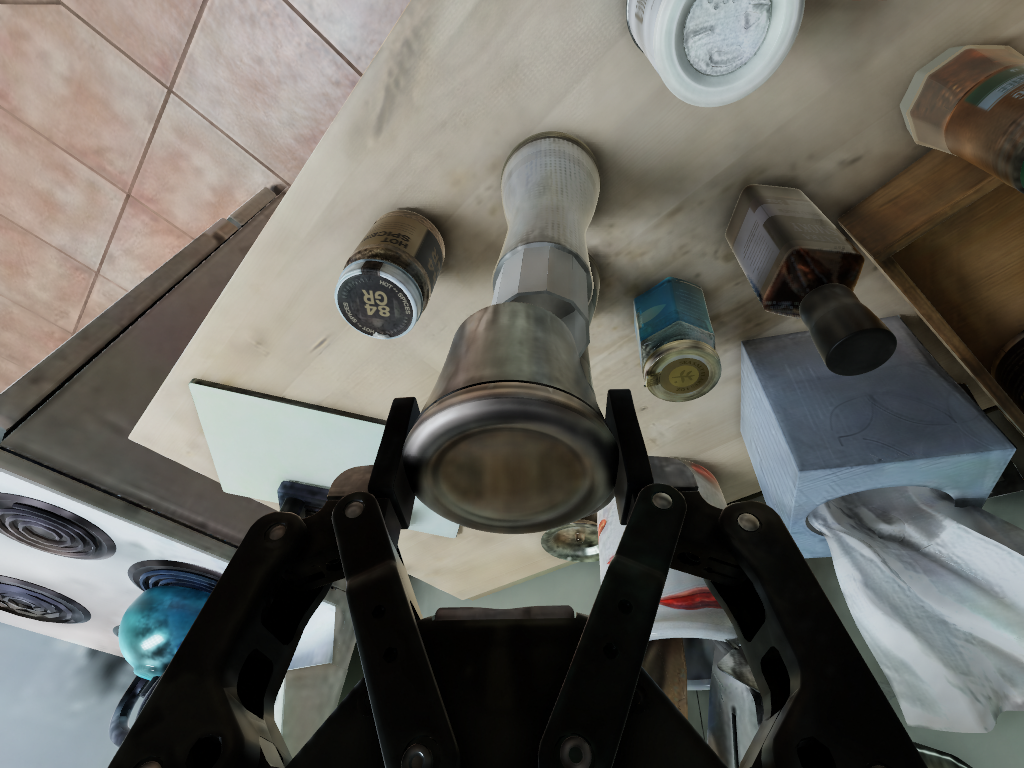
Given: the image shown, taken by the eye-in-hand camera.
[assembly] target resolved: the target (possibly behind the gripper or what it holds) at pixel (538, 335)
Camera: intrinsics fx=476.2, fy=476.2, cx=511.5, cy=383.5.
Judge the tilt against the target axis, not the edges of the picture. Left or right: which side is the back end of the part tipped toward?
Right
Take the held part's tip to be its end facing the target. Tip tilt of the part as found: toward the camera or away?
As found, the tip is tilted 2° away from the camera.
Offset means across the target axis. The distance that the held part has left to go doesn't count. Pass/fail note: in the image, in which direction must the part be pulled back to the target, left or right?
Right
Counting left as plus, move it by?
-9.0 mm
